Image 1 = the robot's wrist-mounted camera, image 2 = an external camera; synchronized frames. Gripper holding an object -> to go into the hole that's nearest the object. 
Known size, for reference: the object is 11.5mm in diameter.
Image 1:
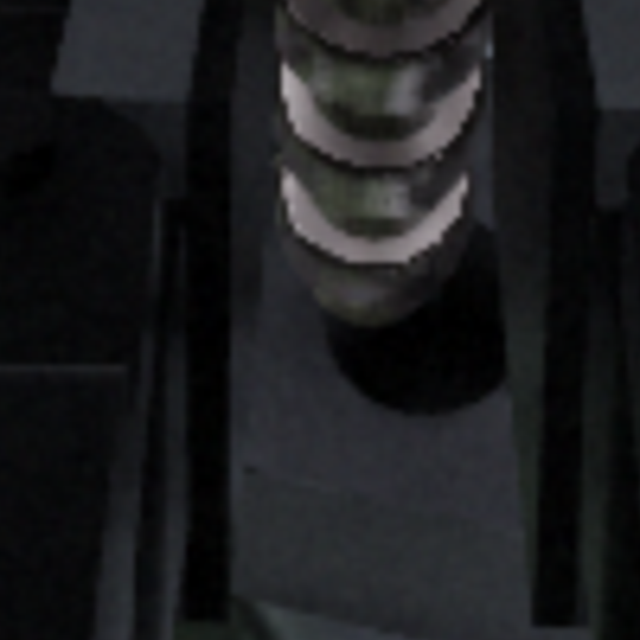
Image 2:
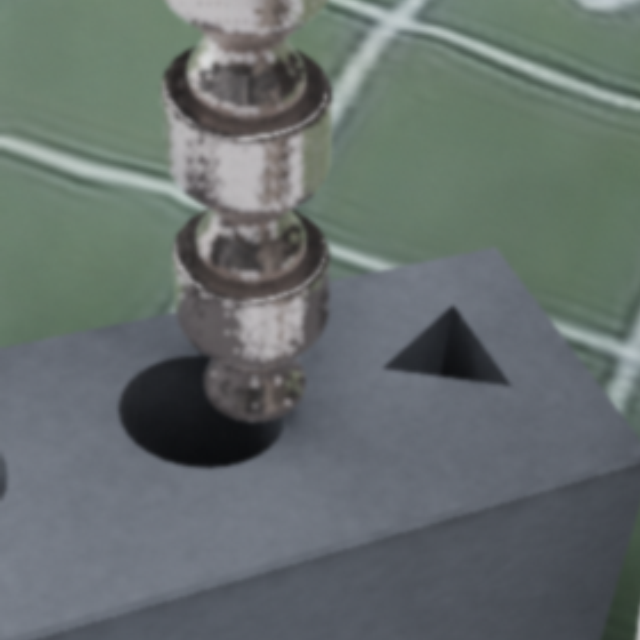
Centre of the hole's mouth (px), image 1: [427, 310]
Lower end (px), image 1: [371, 265]
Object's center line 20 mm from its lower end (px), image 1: [376, 151]
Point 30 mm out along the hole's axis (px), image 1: [388, 136]
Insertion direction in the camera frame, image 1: [0.07, 0.49, 0.87]
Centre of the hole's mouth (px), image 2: [203, 410]
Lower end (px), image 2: [255, 388]
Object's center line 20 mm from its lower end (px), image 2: [250, 207]
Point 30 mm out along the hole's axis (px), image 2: [224, 115]
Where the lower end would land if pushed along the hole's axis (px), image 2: [253, 410]
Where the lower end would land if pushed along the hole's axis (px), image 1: [374, 278]
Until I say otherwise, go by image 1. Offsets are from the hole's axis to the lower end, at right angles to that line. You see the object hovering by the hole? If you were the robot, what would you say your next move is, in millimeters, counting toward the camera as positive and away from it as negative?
+2.8 mm
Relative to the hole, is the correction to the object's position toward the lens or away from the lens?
Toward the lens
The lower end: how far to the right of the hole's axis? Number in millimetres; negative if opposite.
-2.7
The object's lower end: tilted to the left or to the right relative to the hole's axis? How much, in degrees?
5.4° left
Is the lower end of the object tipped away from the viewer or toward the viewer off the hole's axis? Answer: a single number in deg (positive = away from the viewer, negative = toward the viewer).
1.6
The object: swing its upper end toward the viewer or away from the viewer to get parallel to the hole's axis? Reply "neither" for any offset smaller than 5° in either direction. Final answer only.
neither
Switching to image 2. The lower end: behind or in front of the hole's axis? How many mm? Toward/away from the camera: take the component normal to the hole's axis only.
0.5 mm behind
